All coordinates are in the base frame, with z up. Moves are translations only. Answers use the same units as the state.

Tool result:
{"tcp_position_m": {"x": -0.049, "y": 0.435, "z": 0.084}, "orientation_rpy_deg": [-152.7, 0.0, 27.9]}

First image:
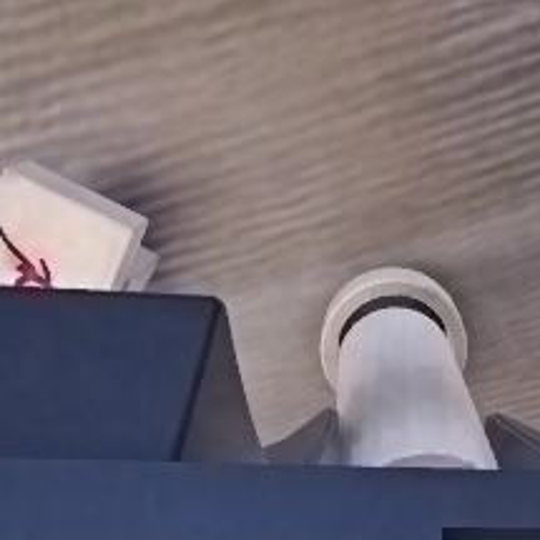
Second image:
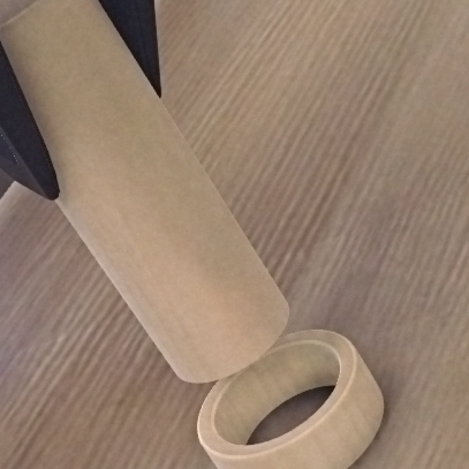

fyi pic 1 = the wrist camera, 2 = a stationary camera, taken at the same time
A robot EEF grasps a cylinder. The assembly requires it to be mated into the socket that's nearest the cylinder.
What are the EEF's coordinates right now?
{"x": -0.049, "y": 0.435, "z": 0.084}

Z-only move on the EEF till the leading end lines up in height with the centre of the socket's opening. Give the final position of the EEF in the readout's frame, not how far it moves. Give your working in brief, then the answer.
Now at {"x": -0.049, "y": 0.435, "z": 0.084}
Move by {"x": 0.000, "y": 0.000, "z": -0.017}
x: -0.049 + 0.000 = -0.049
y: 0.435 + 0.000 = 0.435
z: 0.084 - 0.017 = 0.067
Answer: {"x": -0.049, "y": 0.435, "z": 0.067}

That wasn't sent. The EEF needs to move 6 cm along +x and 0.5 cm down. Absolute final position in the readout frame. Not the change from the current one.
{"x": 0.011, "y": 0.435, "z": 0.079}
